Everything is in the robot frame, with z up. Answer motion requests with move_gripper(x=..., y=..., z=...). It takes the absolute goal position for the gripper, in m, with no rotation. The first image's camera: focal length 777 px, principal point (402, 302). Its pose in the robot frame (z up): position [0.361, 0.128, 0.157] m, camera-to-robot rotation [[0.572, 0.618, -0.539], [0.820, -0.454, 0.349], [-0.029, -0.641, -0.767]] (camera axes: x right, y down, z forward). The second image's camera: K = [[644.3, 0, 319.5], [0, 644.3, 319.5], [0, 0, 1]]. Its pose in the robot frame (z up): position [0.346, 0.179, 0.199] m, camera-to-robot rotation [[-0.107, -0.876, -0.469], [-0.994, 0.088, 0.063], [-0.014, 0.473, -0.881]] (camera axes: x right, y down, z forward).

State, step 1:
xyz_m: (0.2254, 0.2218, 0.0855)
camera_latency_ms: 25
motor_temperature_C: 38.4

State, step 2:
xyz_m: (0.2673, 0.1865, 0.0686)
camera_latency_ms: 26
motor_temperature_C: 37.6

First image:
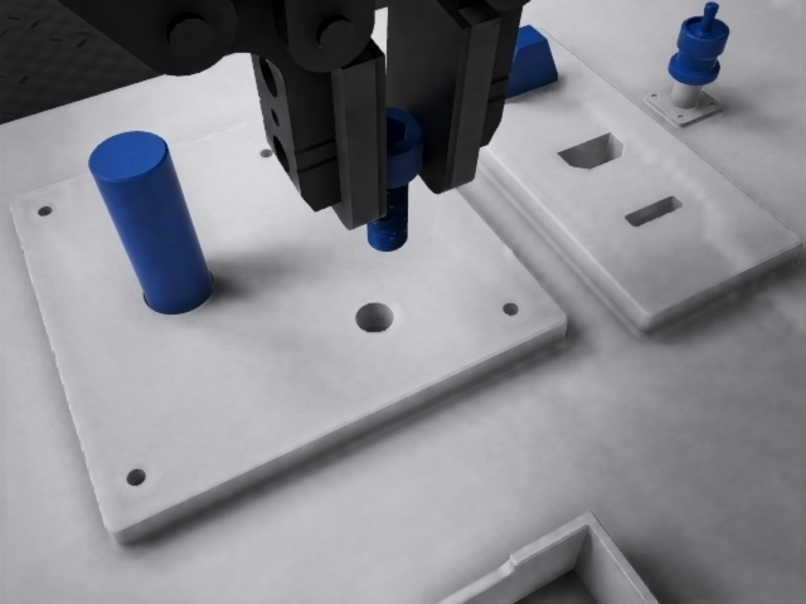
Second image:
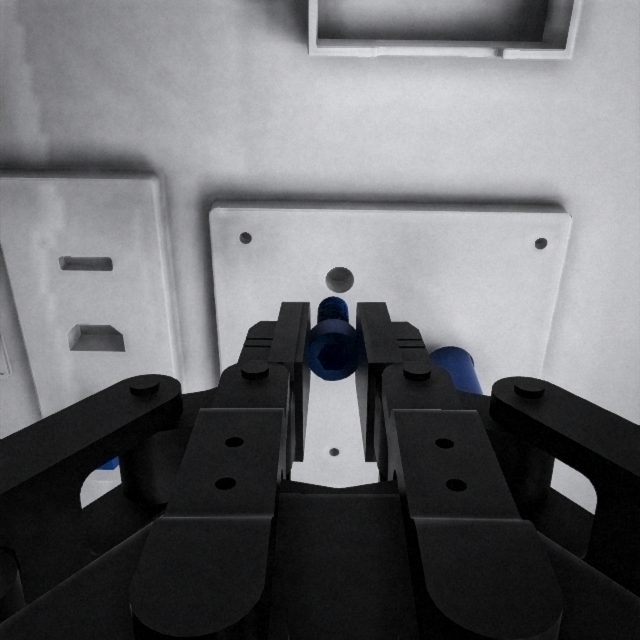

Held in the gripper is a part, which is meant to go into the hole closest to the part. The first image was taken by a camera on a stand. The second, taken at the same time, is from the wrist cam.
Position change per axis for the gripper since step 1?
(0.0419, -0.0353, -0.0169)

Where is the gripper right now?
(0.2673, 0.1865, 0.0686)

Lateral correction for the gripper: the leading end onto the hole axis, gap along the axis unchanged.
move_gripper(x=0.2622, y=0.1848, z=0.0686)
